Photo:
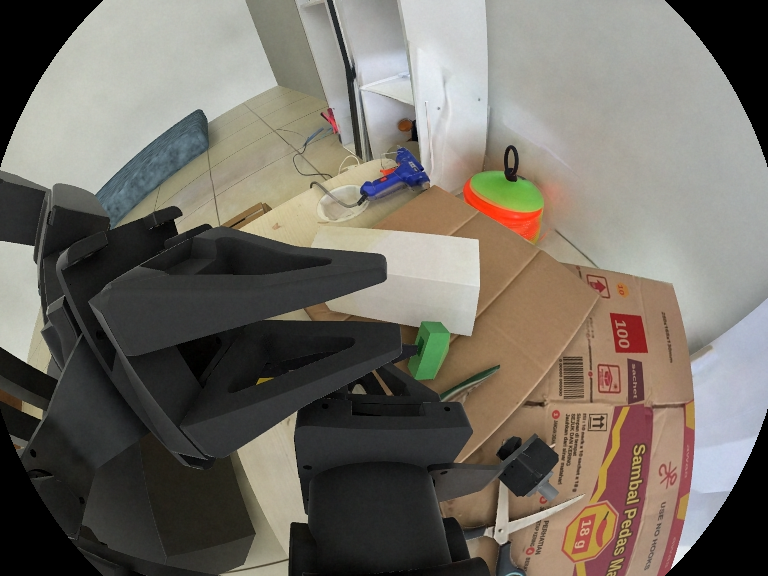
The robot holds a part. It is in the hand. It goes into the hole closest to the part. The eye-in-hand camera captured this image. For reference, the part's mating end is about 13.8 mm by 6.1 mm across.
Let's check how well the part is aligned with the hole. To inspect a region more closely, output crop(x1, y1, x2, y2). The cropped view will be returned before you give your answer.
crop(370, 310, 470, 410)
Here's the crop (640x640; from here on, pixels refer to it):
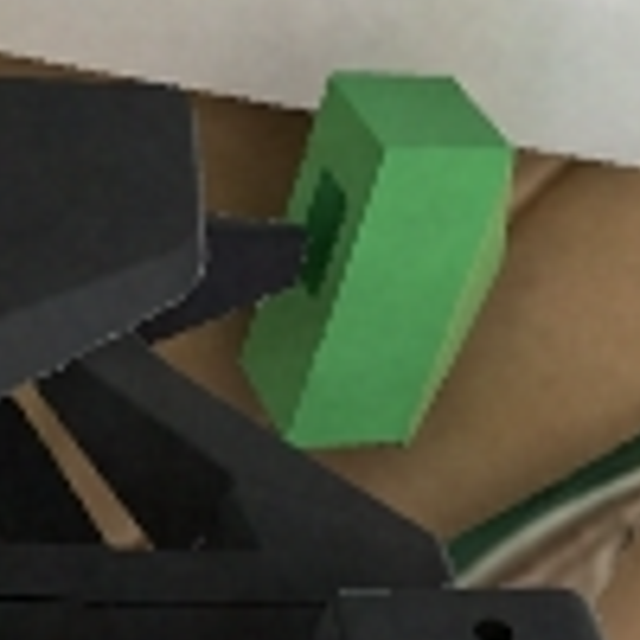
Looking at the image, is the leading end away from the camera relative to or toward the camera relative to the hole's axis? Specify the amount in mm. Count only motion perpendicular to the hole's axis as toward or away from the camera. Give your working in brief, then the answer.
Leading end at [301, 254], hole at [319, 233]
Gap along the axis ≈ 4.7 mm
Pushed straight in, it lands at [335, 254]
Its miss has a component of 16.2 px toward the camera
Scale that way ≈ 3.73 px/mm
Offset = 16.2 / 3.73 = 4.3 mm
Answer: 4.3 mm toward
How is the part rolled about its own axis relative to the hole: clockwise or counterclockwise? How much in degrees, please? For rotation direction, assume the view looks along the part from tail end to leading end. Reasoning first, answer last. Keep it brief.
Across its leading end, its midline runs from [296, 284] to [307, 224]
Matched to the hole, that would run from [294, 282] to [309, 225]
So it's rolled about 6° counterclockwise
Answer: 6° counterclockwise
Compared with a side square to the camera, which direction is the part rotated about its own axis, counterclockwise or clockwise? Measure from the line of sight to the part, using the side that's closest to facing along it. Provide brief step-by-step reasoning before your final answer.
Across its leading end, its midline runs from [296, 284] to [307, 224]
Square to the camera, that would run from [306, 289] to [296, 219]
So it's rolled about 34° clockwise
Answer: clockwise
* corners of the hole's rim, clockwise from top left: [323, 162], [349, 199], [314, 304], [290, 265]
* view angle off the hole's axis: 63°
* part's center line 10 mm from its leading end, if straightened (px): [227, 255]
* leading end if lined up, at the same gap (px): [285, 234]
